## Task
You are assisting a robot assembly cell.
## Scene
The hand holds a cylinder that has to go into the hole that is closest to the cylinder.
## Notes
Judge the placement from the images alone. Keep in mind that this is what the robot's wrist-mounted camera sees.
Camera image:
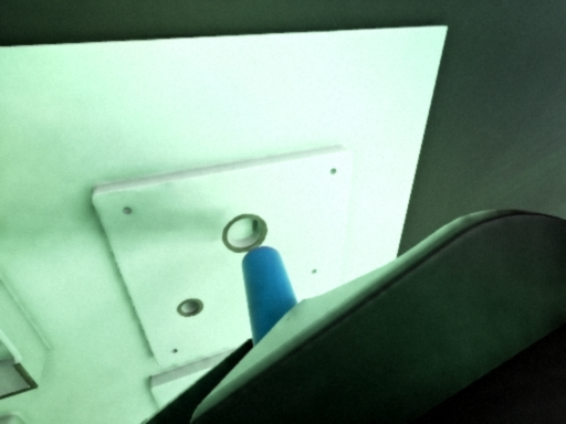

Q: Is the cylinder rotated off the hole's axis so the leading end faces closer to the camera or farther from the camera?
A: farther
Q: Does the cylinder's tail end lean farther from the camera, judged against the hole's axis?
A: no
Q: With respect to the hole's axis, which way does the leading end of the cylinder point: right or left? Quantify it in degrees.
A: right, 6 deg
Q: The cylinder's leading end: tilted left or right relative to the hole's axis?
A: right
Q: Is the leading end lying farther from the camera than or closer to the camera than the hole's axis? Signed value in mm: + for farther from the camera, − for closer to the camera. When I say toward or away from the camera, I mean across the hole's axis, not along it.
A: -5
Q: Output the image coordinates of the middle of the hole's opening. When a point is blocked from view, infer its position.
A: (245,233)
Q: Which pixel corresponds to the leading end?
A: (261,263)
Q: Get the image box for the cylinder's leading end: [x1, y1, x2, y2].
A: [241, 245, 281, 279]
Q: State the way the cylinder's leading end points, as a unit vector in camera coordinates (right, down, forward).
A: [-0.20, -0.42, 0.89]
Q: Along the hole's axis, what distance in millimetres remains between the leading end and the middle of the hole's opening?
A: 28 mm
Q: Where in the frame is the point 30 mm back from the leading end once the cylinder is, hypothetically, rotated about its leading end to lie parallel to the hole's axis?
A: (290,321)
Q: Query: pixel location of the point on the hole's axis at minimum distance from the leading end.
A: (263,272)
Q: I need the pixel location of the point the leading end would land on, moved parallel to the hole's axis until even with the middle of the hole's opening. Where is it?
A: (243,225)
